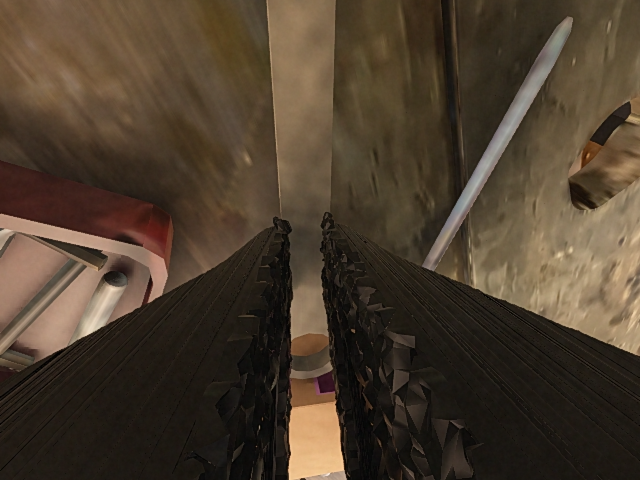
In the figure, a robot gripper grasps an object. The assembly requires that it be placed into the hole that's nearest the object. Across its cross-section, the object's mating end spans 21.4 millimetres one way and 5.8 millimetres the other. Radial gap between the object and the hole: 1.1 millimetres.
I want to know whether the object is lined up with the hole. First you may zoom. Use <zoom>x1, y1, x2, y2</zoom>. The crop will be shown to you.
<zoom>170, 80, 480, 390</zoom>
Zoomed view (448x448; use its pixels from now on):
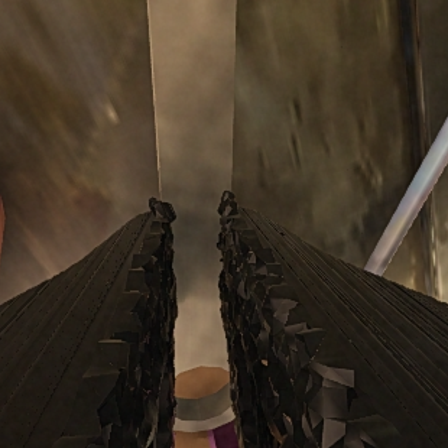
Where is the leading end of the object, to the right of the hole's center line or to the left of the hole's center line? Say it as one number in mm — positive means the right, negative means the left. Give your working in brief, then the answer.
Leading end at (199, 419), hole at (267, 428)
Gap along the axis ≈ 2.7 mm
Pushed straight in, it lands at (198, 426)
Its miss has a component of 68.2 px to the left
Scale that way ≈ 4.71 px/mm
Offset = 68.2 / 4.71 = 14.5 mm
Answer: -14.5
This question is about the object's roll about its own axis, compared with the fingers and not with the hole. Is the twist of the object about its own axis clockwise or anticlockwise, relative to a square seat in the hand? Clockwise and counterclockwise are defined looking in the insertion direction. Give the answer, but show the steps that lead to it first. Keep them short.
Across its leading end, its midline runs from (172, 423) to (226, 415)
Square in the fingers, that would run from (172, 420) to (226, 417)
So it's rolled about 6° anticlockwise
Answer: anticlockwise
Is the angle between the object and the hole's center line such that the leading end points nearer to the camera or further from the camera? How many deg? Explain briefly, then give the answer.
If it were straight, the object would be seen about 34° from end-on
It's seen about 38° from end-on
Its rear end leans 38 - 34 = 4° further from the camera, so its leading end points nearer to the camera
Answer: nearer, 4°
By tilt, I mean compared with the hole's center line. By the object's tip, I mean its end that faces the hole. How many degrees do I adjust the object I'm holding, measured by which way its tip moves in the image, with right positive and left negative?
-4°
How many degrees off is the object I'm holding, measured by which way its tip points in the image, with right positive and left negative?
4°
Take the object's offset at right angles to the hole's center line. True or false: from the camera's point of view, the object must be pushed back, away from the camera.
True
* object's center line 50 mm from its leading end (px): (196, 210)
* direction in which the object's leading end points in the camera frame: [-0.01, 0.85, 0.52]
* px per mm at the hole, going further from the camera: 4.1
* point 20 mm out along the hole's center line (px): (280, 366)
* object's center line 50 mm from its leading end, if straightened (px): (216, 222)
